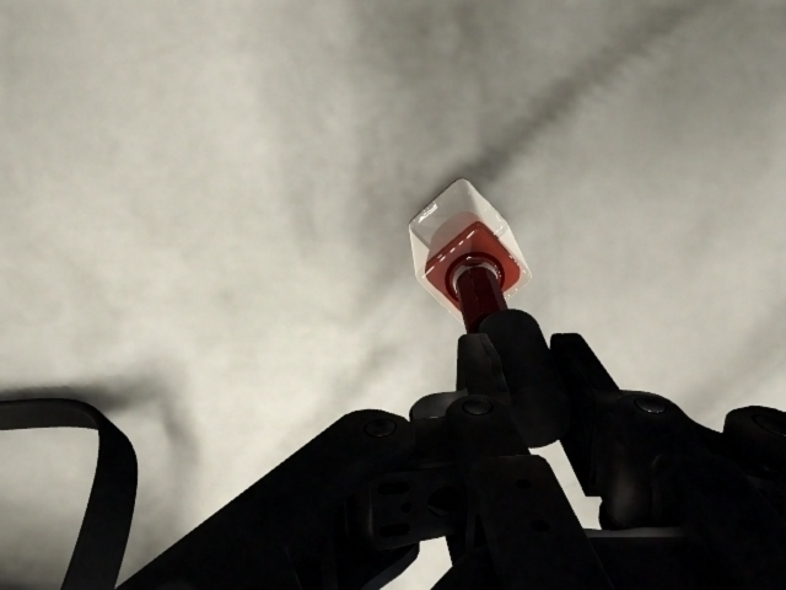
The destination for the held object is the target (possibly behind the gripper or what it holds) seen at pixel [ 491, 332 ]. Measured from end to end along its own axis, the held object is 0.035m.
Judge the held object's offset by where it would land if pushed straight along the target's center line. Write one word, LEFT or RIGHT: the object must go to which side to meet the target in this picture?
LEFT
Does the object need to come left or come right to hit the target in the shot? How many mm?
Left, 3.8 mm
